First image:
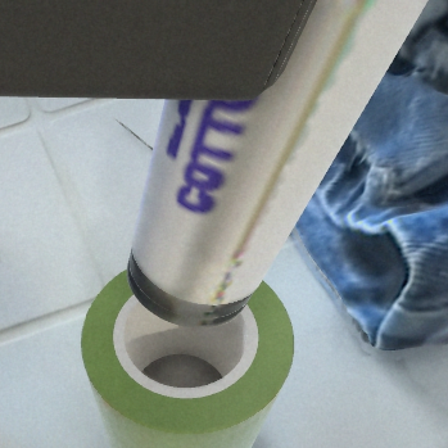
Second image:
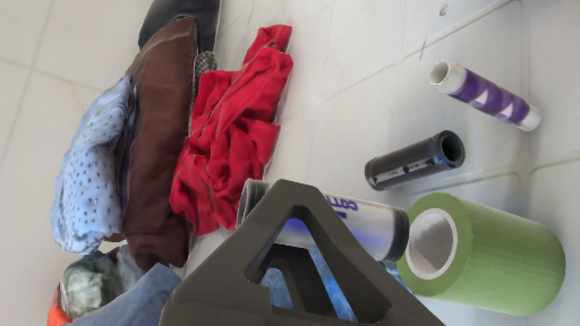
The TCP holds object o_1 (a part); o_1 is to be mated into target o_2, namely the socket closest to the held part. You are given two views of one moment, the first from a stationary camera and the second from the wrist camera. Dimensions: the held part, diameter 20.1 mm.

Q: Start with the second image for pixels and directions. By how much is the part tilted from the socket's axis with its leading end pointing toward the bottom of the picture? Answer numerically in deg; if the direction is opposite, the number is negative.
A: -4
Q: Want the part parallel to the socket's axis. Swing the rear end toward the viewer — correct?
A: Yes
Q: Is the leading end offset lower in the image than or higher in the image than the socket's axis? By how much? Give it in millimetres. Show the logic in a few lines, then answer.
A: Leading end at (397, 235), socket at (429, 243)
Gap along the axis ≈ 15.8 mm
Pushed straight in, it lands at (429, 243)
Its miss has a component of 0.6 px toward the bottom of the picture
Scale that way ≈ 2.69 px/mm
Offset = 0.6 / 2.69 = 0.2 mm
Final answer: 0.2 mm lower
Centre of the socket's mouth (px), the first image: (184, 333)
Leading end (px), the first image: (187, 279)
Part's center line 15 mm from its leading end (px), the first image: (218, 201)
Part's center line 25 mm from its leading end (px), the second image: (331, 223)
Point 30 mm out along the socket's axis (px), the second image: (365, 226)
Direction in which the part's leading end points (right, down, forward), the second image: [0.96, 0.20, 0.21]
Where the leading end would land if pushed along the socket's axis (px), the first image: (184, 332)
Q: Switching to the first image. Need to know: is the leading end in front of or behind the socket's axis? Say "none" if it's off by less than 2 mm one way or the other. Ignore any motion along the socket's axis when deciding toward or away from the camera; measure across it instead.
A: none
